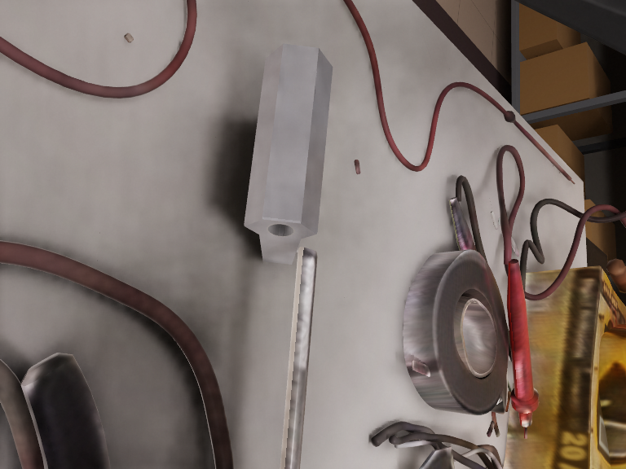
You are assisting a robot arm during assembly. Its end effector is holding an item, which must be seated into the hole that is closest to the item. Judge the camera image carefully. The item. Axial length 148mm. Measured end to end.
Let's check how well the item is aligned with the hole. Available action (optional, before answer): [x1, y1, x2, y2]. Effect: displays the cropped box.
[190, 200, 430, 440]
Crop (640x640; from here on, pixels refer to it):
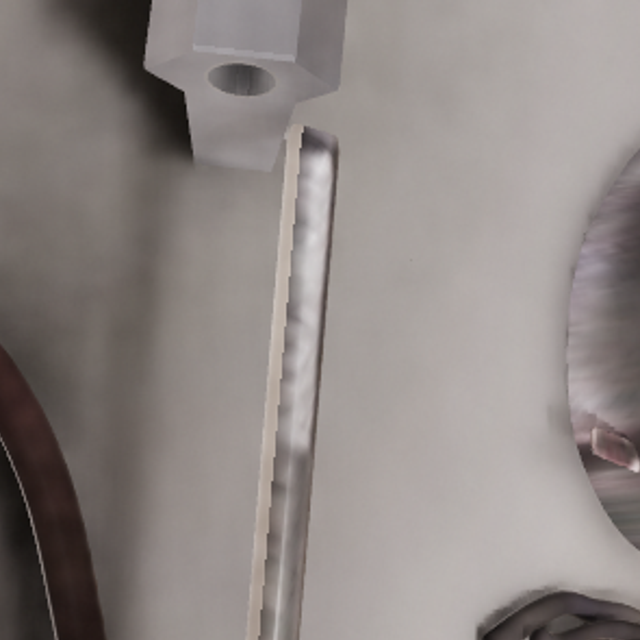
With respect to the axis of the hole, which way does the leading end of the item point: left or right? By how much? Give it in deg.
1° left
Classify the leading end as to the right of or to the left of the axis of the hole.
right
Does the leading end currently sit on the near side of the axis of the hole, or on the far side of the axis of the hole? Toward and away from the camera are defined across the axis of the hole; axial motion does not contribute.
far side
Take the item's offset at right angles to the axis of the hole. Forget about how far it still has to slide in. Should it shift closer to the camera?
Yes
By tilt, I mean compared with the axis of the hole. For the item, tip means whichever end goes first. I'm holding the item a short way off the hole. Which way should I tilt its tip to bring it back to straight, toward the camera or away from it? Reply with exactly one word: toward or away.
away
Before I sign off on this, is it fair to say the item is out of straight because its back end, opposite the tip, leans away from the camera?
Yes
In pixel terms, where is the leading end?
(313, 124)
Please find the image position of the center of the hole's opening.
(241, 80)
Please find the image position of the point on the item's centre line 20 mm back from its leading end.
(298, 310)
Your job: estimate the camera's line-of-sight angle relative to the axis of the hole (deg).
74
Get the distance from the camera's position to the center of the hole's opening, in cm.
15.6 cm
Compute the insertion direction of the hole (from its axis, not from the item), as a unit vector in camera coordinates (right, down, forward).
[0.09, -0.96, 0.27]
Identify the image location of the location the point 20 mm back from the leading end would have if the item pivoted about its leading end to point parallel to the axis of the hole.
(295, 308)
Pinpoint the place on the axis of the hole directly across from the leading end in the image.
(239, 95)
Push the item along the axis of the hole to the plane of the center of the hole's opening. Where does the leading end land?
(315, 110)
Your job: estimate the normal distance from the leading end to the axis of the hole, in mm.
12.0
